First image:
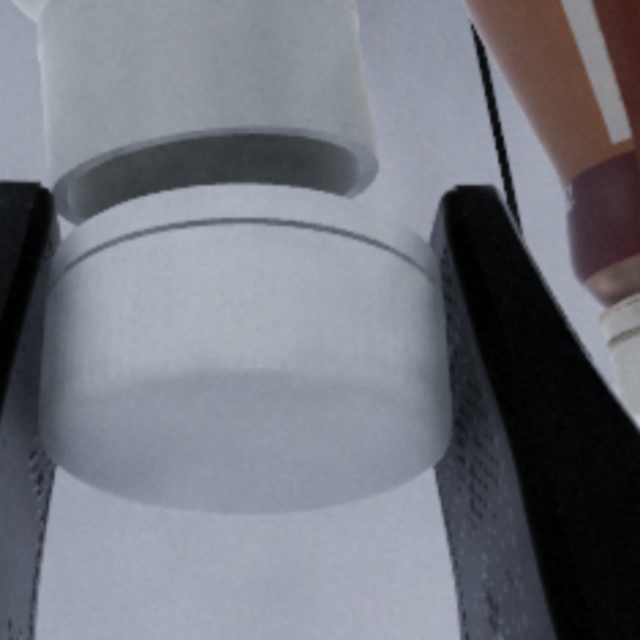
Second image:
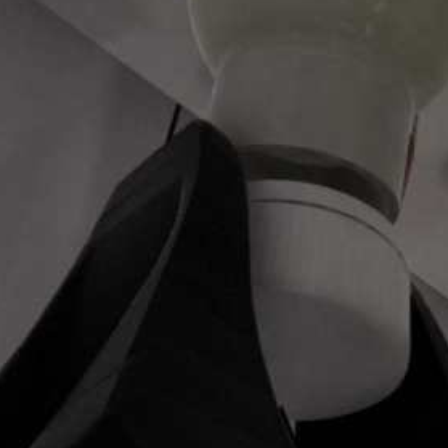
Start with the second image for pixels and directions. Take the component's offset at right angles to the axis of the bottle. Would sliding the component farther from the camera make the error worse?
Yes

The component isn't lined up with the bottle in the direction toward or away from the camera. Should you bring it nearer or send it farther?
Nearer

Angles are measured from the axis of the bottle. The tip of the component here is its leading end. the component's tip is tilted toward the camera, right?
no

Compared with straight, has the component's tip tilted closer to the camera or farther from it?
Farther from the camera.

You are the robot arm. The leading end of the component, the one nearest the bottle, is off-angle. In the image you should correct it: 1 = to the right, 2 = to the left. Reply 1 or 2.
1
